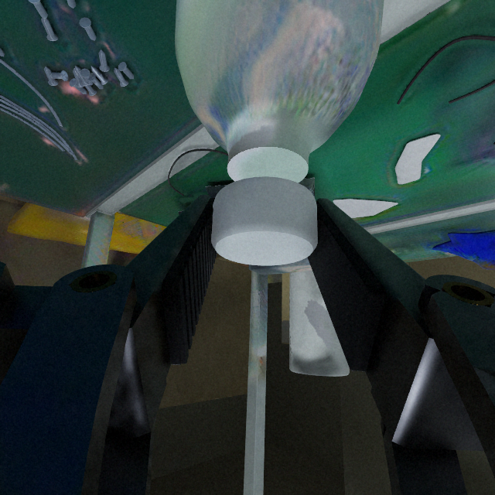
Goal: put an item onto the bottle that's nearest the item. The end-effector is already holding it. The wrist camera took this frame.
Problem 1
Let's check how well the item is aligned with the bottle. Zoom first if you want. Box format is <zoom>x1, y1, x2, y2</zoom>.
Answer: <zoom>140, 120, 310, 290</zoom>
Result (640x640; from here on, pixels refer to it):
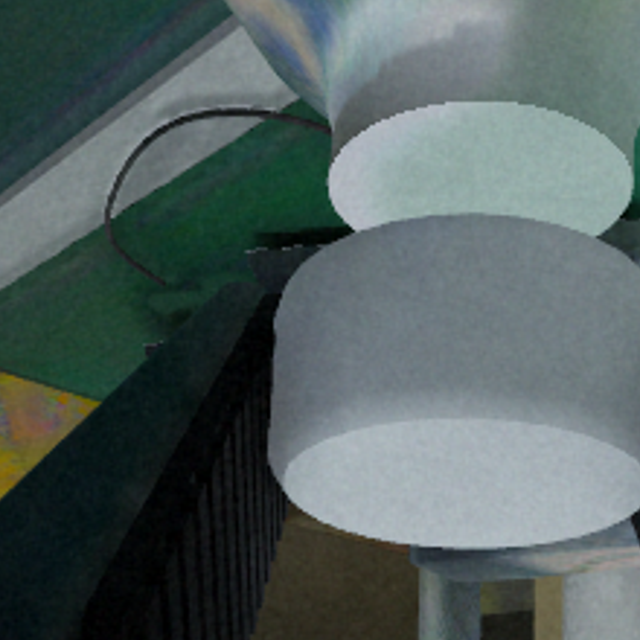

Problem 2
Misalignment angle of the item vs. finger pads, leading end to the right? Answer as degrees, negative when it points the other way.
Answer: 0

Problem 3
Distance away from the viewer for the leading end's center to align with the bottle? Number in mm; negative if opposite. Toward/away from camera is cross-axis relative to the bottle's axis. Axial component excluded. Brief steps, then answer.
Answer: Leading end at x=467, y=323, bottle at x=478, y=194
Gap along the axis ≈ 14.9 mm
Pushed straight on, it lands at x=471, y=183
Its miss has a component of 11.0 px toward the viewer
Scale that way ≈ 5.5 px/mm
Offset = 11.0 / 5.5 = 2.0 mm
Final answer: 2.0

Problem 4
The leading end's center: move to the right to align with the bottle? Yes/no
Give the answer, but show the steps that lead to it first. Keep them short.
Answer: Leading end at x=467, y=323, bottle at x=478, y=194
Gap along the axis ≈ 14.9 mm
Pushed straight on, it lands at x=471, y=183
Its miss has a component of 7.9 px to the left
Scale that way ≈ 10.17 px/mm
Offset = 7.9 / 10.17 = 0.8 mm
Final answer: Yes

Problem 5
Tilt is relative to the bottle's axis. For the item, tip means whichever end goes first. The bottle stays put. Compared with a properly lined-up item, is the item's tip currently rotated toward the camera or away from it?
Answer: The tip is rotated 5° away from the camera.

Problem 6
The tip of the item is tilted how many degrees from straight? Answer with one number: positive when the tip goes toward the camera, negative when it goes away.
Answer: -5°

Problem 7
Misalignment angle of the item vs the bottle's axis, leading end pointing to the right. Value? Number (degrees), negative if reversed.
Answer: 0

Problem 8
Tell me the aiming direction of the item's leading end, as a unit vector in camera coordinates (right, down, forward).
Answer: [0.03, -0.93, 0.36]
